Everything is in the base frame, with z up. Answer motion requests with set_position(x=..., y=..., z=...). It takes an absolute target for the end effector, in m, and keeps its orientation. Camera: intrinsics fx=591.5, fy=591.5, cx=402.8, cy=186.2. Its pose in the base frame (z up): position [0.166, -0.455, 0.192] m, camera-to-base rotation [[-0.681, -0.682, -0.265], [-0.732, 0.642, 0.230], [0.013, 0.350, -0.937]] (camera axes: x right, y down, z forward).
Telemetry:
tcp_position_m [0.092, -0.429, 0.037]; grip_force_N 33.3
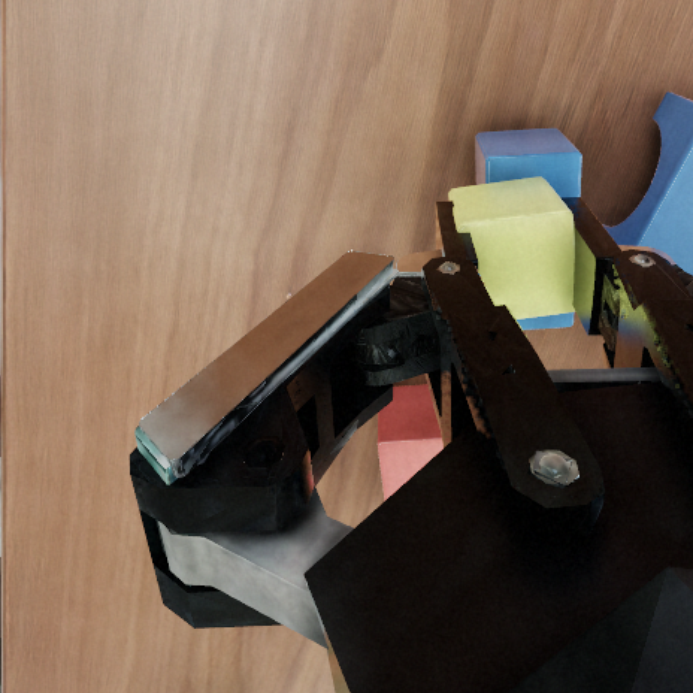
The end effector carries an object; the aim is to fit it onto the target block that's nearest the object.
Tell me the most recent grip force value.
33.3 N

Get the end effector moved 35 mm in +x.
set_position(x=0.127, y=-0.429, z=0.037)
